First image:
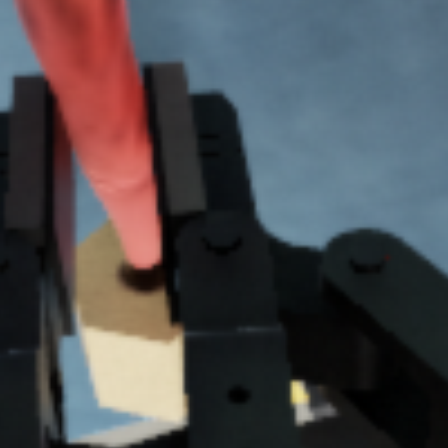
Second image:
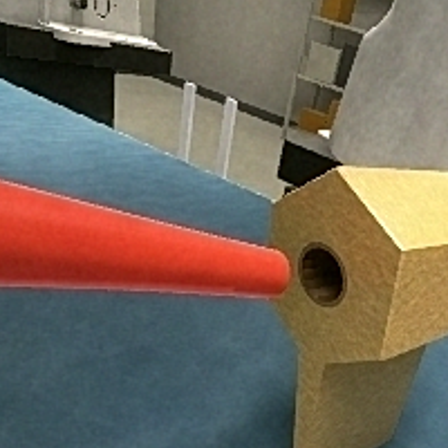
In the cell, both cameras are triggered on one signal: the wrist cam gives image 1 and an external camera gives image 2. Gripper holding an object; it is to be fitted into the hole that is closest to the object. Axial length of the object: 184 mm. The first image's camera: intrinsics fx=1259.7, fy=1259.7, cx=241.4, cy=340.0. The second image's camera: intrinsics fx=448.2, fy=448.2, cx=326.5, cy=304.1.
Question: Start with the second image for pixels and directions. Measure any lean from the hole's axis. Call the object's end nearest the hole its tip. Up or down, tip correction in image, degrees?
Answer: Up 12°
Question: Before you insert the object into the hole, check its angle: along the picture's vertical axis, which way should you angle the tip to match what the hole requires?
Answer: Up
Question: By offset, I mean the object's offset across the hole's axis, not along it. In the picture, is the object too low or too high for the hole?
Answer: It's too high in the picture.
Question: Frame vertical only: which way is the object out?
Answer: Toward the top
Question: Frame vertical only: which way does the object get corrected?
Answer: Toward the bottom
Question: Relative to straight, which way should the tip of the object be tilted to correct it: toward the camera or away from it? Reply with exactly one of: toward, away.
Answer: toward
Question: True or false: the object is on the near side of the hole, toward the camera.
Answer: True
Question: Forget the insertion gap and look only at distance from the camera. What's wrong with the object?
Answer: Too close to the camera.
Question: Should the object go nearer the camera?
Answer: No
